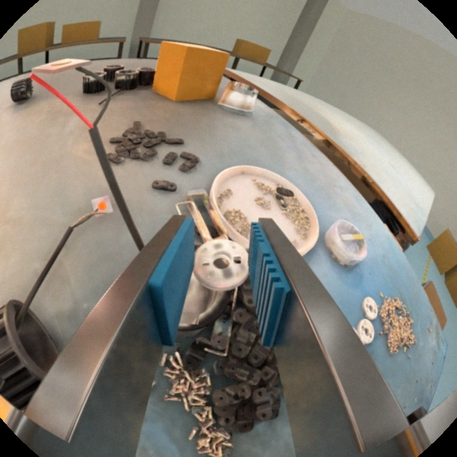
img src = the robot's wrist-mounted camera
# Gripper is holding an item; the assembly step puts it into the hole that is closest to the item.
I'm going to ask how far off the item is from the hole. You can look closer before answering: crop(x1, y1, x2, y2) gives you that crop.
crop(80, 160, 300, 380)
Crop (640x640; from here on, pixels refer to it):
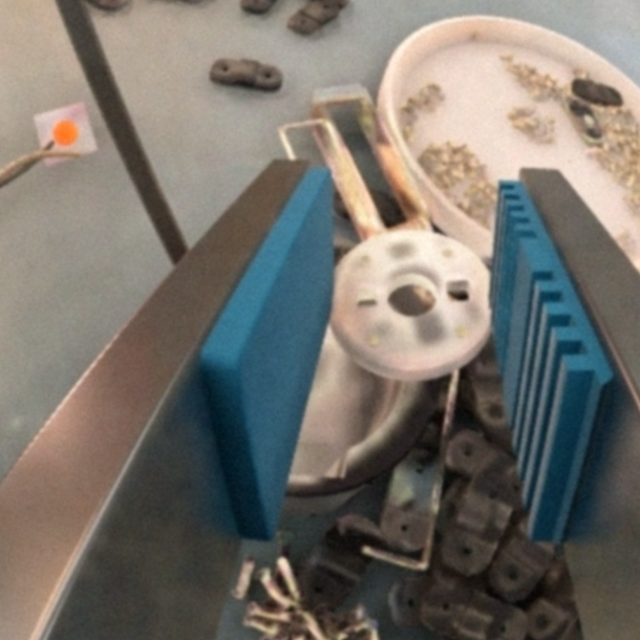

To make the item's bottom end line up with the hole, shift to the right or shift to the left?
Left

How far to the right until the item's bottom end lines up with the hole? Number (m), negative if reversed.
-0.013

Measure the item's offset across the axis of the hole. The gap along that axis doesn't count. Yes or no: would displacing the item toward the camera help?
Yes

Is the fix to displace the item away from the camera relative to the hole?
No

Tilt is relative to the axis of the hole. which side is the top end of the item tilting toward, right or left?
left

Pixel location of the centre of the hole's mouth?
[300, 349]

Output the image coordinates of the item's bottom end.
[411, 304]

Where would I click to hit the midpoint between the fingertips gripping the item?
[413, 239]

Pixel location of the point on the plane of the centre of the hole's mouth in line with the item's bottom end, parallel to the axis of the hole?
[385, 346]
